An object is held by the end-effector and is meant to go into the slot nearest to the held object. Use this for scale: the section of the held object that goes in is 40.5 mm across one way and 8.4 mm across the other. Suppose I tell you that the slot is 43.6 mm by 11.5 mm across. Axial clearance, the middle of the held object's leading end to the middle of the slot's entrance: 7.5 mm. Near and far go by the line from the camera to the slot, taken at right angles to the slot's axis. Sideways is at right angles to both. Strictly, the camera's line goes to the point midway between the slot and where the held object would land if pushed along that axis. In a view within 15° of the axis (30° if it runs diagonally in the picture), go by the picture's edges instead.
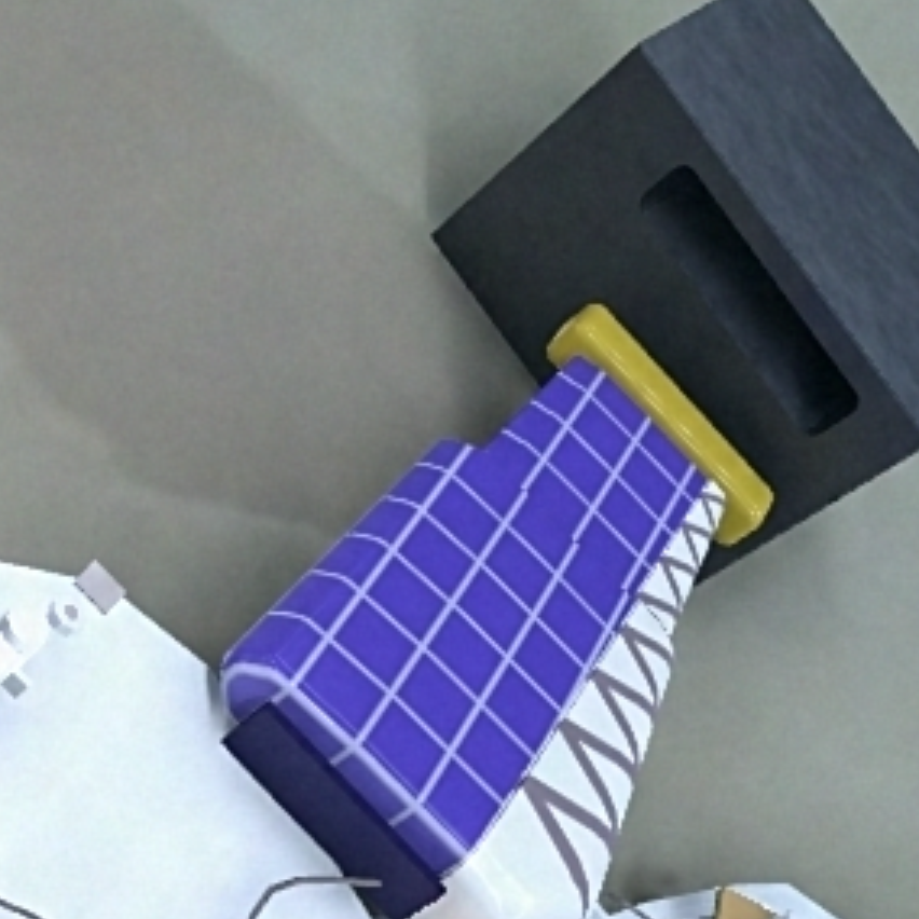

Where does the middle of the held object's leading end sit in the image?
(669, 410)
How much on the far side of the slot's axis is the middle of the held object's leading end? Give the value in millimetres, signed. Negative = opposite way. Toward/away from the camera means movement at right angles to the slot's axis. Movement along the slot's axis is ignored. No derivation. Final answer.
17
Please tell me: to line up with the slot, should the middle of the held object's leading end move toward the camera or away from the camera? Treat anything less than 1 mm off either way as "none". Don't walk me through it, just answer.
toward
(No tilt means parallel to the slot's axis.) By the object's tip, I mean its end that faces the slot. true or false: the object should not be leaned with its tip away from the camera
true
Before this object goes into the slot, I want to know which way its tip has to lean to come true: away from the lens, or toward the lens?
Toward the lens
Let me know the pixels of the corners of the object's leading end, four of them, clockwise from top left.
(559, 327), (599, 294), (780, 494), (738, 523)
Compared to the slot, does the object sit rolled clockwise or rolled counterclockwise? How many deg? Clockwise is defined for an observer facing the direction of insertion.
counterclockwise, 1 deg
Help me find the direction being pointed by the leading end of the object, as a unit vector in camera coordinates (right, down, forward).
[0.43, -0.53, 0.73]
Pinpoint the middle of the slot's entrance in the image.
(747, 302)
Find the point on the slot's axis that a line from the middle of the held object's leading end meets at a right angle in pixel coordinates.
(721, 321)
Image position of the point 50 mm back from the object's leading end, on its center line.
(571, 567)
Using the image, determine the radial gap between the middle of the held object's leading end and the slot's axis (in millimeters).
18 mm
